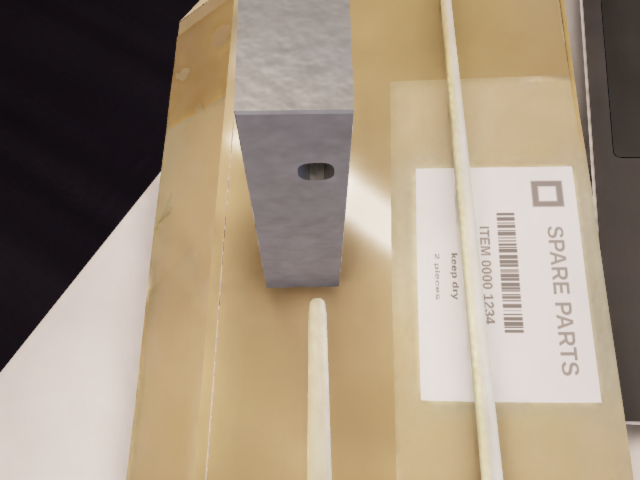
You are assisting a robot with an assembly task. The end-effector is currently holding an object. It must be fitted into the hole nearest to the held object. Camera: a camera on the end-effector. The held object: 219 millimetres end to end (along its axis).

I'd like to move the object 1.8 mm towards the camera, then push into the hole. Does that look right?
No. Swing the object's back end 15° away from the camera, pivoting on its leading end. Then make that move, and guide it straight in.
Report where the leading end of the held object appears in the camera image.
(317, 300)
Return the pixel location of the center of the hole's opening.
(316, 171)
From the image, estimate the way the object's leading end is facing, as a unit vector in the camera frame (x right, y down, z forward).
[-0.01, -0.78, 0.63]
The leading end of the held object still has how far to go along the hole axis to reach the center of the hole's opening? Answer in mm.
29.2 mm
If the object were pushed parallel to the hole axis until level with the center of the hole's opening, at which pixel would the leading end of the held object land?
(315, 175)
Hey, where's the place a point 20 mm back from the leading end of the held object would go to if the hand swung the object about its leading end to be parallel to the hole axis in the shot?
(318, 398)
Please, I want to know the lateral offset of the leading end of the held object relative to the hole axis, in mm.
1.8
